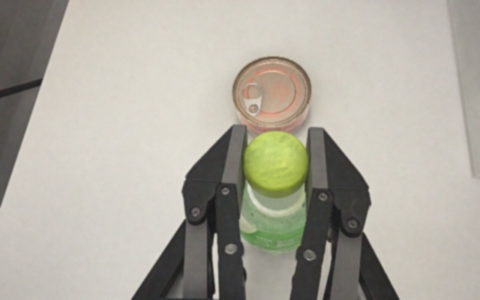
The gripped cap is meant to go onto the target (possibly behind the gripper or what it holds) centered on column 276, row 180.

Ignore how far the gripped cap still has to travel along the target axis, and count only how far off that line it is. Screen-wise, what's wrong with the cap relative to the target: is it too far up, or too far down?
It's too far up on the screen.

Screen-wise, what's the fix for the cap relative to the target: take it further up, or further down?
Take it further down on the screen.

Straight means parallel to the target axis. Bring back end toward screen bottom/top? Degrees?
Toward screen bottom, 4.8°
